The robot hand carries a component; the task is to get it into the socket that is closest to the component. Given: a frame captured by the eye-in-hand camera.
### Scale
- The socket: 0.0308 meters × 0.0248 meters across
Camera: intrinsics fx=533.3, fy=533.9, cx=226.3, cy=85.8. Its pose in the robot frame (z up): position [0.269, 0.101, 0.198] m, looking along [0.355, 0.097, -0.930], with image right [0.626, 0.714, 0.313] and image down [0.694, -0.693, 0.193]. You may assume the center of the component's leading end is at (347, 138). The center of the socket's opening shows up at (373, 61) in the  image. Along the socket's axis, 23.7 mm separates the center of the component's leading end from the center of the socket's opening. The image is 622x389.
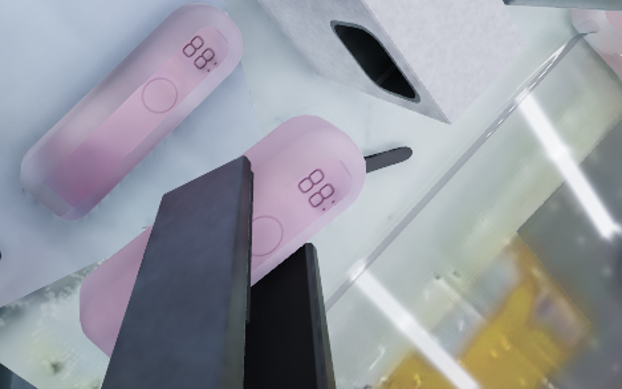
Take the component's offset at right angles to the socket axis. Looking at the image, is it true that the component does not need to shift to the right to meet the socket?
Yes
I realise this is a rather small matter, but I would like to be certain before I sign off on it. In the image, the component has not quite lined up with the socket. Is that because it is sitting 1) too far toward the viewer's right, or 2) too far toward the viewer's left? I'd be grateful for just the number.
1
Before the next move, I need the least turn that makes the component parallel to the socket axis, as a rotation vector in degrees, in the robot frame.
[-4, 0, 6]
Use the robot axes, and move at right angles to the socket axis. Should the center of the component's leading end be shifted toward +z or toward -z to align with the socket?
-z
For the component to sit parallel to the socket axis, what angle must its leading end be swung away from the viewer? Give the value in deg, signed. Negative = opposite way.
0
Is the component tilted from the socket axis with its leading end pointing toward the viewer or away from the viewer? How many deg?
0°
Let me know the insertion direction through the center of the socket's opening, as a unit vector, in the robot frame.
[0.00, 1.00, 0.00]
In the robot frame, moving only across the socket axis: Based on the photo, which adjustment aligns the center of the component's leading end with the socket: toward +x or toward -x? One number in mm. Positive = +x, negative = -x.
-10.7
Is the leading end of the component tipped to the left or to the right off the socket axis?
right
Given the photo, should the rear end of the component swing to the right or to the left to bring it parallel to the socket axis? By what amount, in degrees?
7° right
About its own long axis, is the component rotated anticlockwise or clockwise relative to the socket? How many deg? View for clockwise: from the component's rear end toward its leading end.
1° clockwise
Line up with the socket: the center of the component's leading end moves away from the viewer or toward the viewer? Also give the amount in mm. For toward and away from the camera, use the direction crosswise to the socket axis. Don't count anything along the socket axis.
2.2 mm toward
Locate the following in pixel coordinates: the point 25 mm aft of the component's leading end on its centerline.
(285, 187)
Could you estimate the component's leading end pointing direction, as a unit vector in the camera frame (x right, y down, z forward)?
[0.79, -0.61, 0.07]
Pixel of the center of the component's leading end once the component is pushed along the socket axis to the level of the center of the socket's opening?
(398, 86)
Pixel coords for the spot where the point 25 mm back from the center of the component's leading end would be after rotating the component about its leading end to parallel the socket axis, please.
(292, 195)
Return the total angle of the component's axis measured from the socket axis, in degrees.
7
